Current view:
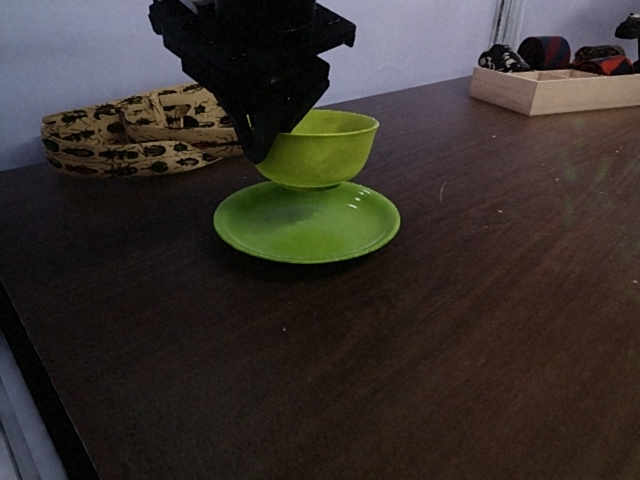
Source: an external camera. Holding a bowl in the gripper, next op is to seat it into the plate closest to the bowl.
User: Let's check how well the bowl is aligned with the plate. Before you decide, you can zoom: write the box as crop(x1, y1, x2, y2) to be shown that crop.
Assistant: crop(120, 30, 490, 400)
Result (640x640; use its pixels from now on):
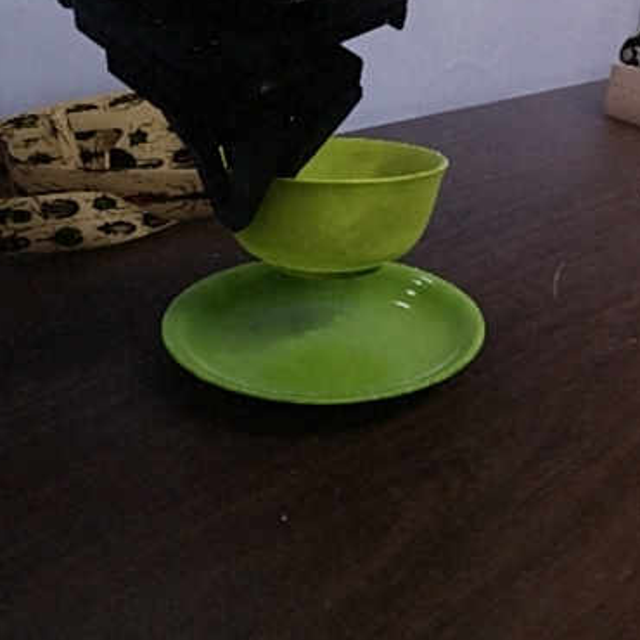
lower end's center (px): (326, 261)
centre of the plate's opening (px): (323, 315)
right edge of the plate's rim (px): (473, 315)
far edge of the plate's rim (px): (324, 258)
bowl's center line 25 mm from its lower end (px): (327, 211)
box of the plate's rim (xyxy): [172, 258, 474, 395]
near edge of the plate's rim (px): (323, 395)
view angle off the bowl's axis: 73°
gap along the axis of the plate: 17.6 mm
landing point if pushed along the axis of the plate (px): (326, 293)
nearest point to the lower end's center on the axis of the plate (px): (323, 281)
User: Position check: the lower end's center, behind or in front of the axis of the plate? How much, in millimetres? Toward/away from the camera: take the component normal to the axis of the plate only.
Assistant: 24.2 mm behind
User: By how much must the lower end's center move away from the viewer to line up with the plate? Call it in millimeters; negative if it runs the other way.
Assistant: -24.2
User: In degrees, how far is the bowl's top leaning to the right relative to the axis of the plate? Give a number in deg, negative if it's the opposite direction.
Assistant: 0
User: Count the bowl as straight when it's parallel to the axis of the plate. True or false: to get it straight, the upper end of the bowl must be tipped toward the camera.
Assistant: True
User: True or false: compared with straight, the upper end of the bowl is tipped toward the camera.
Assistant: False
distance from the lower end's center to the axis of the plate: 24.3 mm
